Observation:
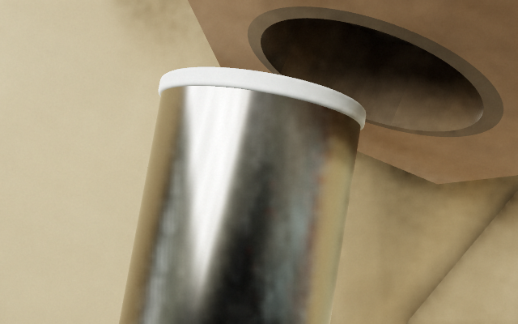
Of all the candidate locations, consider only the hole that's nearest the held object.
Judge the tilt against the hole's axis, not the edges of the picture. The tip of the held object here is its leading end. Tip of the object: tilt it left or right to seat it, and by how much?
Right by 14°

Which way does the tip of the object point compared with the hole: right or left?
Left

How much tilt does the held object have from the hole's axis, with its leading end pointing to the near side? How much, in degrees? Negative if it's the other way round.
1

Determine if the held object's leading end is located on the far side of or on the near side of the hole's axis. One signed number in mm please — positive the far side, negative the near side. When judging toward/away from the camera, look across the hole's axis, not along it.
3.0

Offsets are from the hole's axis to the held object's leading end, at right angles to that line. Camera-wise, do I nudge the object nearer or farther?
nearer

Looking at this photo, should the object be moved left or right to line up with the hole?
It should be moved right.

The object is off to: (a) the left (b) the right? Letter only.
a

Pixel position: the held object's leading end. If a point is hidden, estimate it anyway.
[262, 101]

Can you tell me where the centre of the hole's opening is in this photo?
[361, 84]

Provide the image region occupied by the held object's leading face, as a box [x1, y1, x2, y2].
[160, 65, 365, 124]

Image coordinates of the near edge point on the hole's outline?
[401, 38]

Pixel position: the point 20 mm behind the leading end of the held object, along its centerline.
[242, 223]

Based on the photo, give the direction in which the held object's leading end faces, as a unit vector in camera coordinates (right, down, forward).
[0.16, -0.98, 0.06]

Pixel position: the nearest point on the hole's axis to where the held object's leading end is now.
[341, 130]

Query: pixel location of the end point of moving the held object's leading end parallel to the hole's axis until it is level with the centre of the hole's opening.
[282, 58]
